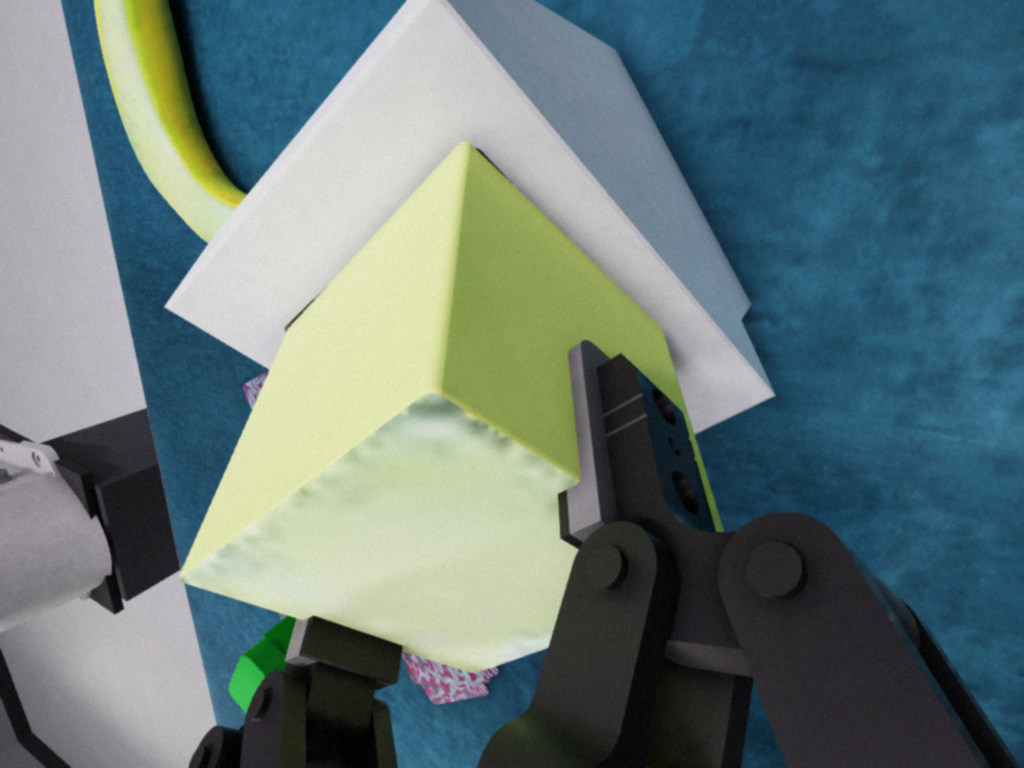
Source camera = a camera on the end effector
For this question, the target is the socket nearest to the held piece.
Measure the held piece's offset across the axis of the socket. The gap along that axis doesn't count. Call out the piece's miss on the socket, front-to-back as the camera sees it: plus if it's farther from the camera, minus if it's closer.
-3.4 mm

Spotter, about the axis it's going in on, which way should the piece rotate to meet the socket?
Clockwise

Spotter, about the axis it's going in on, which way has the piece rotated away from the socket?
Counterclockwise

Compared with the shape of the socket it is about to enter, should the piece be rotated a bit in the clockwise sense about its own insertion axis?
Yes
